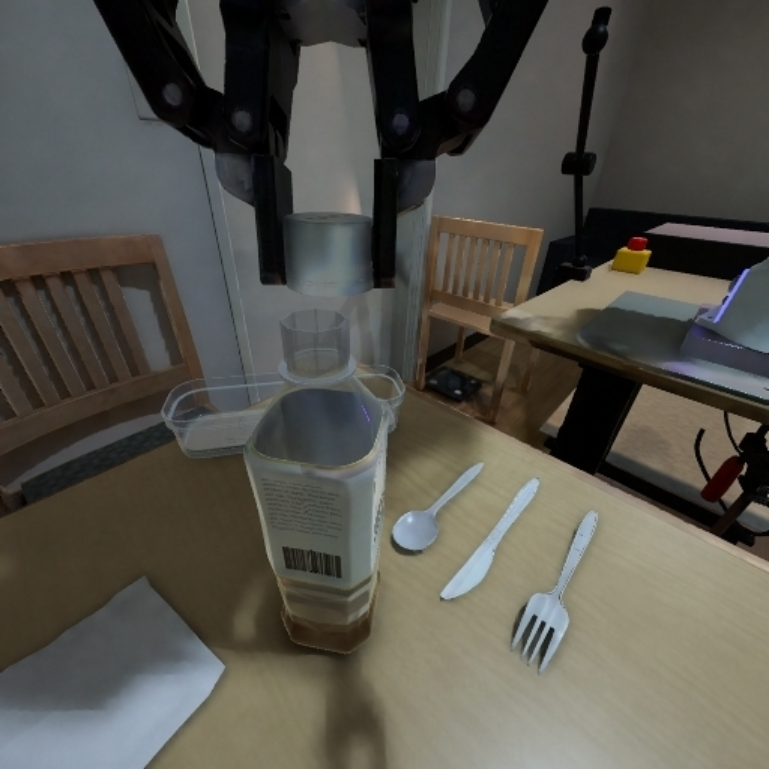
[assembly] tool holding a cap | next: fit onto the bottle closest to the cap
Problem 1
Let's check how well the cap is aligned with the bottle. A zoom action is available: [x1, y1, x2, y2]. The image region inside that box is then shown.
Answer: [260, 190, 440, 370]
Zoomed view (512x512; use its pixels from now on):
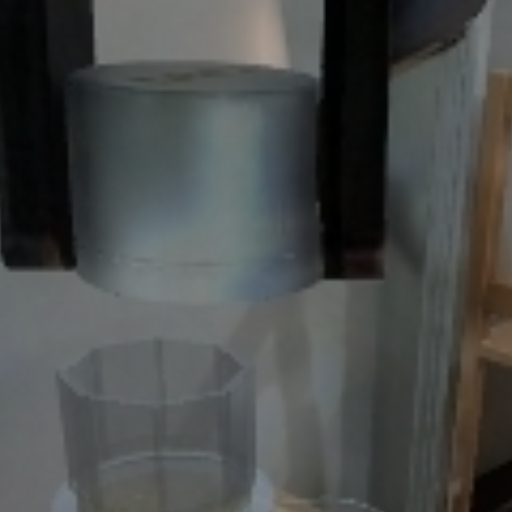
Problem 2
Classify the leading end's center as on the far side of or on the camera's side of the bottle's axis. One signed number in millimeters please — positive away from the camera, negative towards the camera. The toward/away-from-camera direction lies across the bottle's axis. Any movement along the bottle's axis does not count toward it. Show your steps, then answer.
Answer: Leading end at (206, 264), bottle at (156, 367)
Gap along the axis ≈ 15.0 mm
Pushed straight on, it lands at (210, 376)
Its miss has a component of 9.9 px towards the camera
Scale that way ≈ 2.76 px/mm
Offset = 9.9 / 2.76 = 3.6 mm
Answer: -3.6
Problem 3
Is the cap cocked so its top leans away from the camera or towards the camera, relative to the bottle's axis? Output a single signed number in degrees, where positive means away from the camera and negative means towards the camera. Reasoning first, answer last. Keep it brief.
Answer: If it were straight, the cap would be seen about 74° from end-on
It's seen about 74° from end-on
Its top leans 74 - 74 = 0°
Answer: 0
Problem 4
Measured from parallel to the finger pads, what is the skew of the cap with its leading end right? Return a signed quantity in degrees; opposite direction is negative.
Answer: -1
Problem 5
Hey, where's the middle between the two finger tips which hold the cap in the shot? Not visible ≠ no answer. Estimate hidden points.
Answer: (207, 274)
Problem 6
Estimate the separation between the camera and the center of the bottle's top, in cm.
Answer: 14.1 cm
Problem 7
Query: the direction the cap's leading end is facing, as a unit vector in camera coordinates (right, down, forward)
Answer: [-0.04, 0.85, 0.53]
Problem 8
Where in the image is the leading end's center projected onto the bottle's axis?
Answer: (149, 256)
